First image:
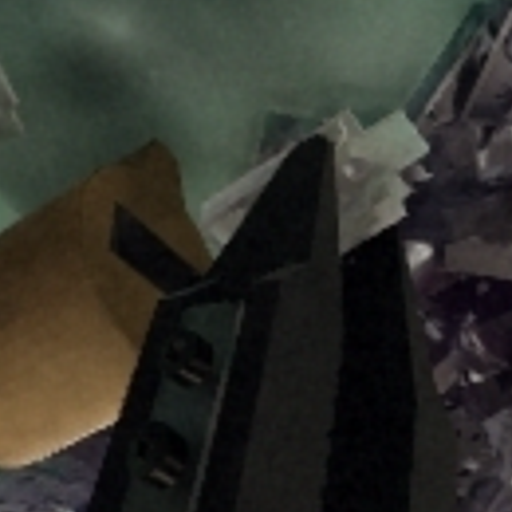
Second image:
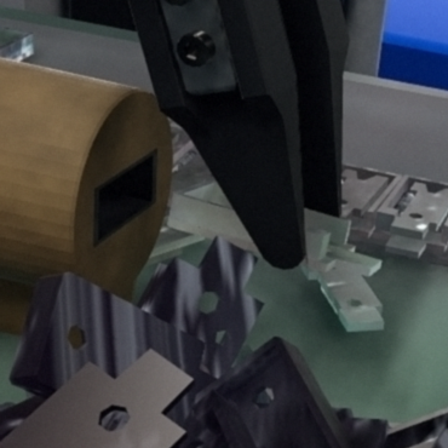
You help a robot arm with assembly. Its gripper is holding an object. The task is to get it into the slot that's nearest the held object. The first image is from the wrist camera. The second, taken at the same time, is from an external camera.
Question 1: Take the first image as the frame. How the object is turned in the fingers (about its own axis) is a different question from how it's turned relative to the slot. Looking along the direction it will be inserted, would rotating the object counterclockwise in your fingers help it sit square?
Yes
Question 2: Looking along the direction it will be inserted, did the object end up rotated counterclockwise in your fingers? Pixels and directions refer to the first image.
No
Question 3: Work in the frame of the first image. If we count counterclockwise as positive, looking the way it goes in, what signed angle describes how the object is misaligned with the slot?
-11°
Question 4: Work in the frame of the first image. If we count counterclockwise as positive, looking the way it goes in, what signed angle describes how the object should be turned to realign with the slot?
11°
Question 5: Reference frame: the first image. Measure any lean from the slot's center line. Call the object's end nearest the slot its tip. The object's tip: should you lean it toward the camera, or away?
away
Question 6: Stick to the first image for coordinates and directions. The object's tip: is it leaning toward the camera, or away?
toward
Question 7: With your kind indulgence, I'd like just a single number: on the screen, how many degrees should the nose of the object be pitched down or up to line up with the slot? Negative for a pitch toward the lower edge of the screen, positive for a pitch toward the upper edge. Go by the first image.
+3°
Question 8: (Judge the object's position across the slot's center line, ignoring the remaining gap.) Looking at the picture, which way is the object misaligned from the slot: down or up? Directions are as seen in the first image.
Down
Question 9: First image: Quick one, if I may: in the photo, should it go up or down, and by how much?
Up, 4.2 mm
